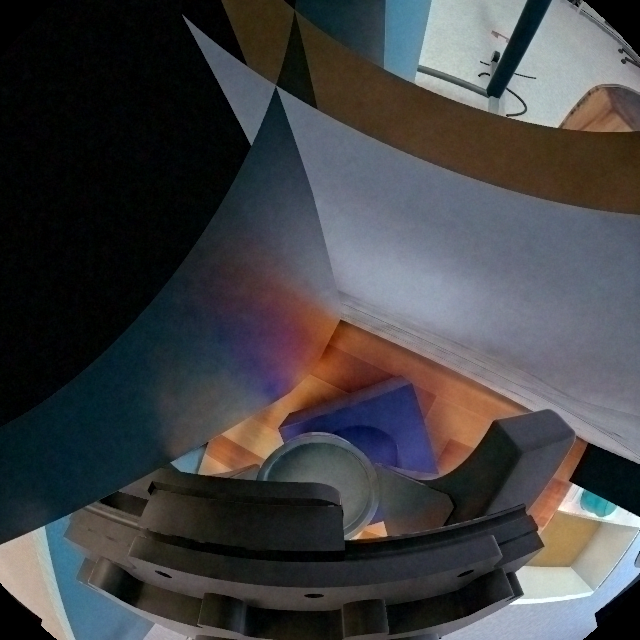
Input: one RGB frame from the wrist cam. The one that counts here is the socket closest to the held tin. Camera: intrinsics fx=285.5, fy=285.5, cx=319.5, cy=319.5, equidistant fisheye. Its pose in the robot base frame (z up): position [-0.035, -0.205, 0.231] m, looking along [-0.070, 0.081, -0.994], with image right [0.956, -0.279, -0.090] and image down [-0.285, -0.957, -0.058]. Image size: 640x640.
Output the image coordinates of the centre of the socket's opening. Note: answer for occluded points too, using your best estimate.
[357, 466]
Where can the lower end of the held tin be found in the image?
[317, 478]
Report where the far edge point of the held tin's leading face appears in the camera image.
[315, 521]
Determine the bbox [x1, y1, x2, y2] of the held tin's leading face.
[268, 431, 366, 521]
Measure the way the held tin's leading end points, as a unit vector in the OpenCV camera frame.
[-0.01, 0.27, 0.96]
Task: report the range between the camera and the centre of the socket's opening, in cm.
21.0 cm
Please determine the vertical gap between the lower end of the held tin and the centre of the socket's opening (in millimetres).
25
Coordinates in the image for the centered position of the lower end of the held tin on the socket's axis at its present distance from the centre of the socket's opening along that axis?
[359, 482]
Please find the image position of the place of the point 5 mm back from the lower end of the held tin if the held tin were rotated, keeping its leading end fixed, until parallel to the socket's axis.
[316, 482]
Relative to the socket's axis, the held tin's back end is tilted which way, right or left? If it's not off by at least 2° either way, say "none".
Right
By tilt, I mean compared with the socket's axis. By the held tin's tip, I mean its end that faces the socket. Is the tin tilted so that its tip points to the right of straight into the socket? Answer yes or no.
no
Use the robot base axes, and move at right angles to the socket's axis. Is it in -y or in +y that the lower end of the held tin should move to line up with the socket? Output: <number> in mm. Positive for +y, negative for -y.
-10
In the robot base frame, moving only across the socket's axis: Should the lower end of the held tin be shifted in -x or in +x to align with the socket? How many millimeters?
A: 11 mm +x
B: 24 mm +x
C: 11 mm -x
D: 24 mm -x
B
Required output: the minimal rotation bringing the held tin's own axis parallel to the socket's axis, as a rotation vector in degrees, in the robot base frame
[10, -9, 0]
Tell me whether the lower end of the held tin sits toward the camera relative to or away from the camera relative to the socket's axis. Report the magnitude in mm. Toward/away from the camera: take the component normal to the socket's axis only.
2 mm toward
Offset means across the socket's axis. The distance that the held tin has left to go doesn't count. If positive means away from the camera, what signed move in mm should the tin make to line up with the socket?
+2 mm
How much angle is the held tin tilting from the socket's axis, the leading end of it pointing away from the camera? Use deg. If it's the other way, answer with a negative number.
13
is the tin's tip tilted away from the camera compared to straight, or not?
yes
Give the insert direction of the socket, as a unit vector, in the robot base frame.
[0.00, 0.00, -1.00]
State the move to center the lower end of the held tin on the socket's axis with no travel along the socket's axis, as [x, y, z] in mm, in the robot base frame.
[24.4, -9.7, 0.0]
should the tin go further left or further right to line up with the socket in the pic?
further right
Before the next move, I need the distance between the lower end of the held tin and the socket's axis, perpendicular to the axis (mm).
26
